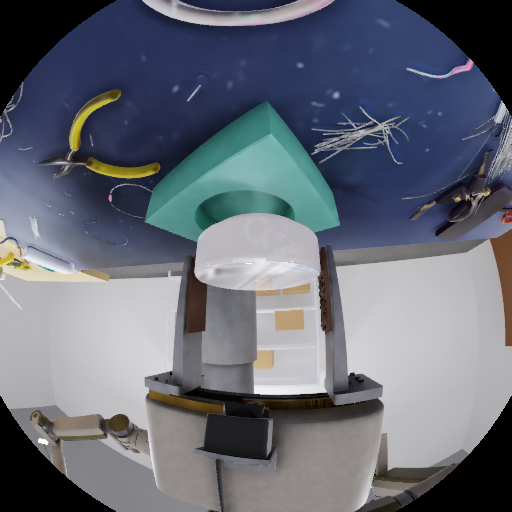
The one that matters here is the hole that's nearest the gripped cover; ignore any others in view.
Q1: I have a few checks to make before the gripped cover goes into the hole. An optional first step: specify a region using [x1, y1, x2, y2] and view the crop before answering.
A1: [120, 80, 390, 350]
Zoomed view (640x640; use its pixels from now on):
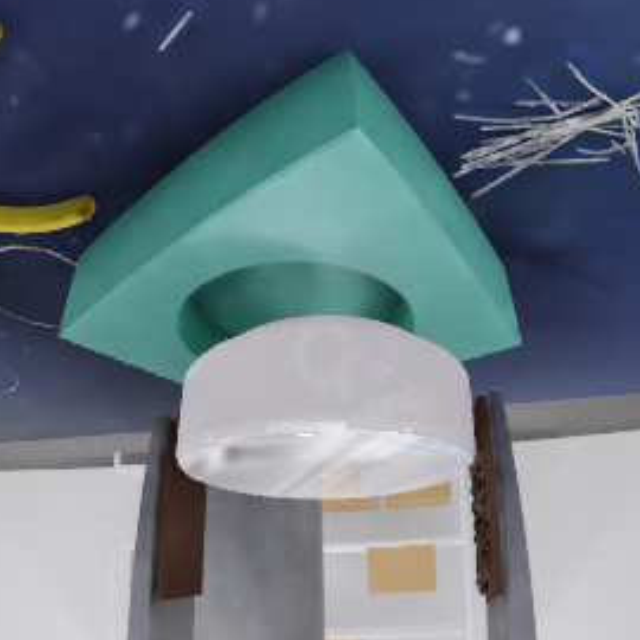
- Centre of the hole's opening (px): (295, 334)
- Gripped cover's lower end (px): (326, 372)
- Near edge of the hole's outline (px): (291, 261)
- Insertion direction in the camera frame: [-0.02, -0.94, 0.33]
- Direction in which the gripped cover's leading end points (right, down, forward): [0.00, -0.94, 0.34]
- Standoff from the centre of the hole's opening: 22 mm
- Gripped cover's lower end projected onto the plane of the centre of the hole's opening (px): (325, 307)
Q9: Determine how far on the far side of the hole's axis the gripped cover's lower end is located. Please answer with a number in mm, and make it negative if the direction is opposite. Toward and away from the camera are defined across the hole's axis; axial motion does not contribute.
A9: -17
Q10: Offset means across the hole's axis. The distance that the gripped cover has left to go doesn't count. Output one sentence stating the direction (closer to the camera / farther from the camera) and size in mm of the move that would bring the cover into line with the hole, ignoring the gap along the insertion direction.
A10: Move it 17 mm farther from the camera.
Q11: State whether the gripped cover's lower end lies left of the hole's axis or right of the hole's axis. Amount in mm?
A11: Right, 9 mm
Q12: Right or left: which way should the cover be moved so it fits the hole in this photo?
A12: left
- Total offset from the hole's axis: 20 mm
